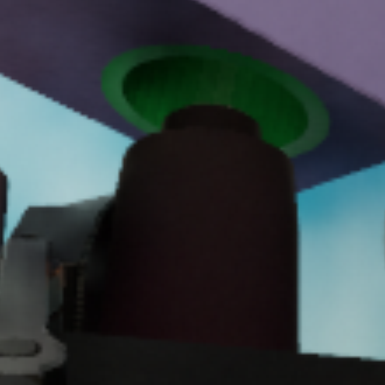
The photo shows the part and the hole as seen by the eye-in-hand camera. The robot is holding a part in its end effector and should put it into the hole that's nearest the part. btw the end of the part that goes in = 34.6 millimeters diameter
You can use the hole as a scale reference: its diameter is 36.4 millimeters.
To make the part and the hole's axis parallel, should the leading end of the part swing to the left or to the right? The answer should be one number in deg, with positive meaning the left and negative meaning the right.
-8
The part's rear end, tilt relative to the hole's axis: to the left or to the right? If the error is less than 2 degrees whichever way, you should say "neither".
right
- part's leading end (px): (211, 123)
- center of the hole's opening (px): (214, 106)
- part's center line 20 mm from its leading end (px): (204, 222)
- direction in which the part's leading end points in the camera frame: [0.07, -0.83, 0.55]
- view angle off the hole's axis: 63 degrees
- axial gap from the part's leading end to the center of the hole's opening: 3.7 mm
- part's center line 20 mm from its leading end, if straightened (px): (189, 221)
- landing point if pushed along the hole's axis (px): (215, 106)
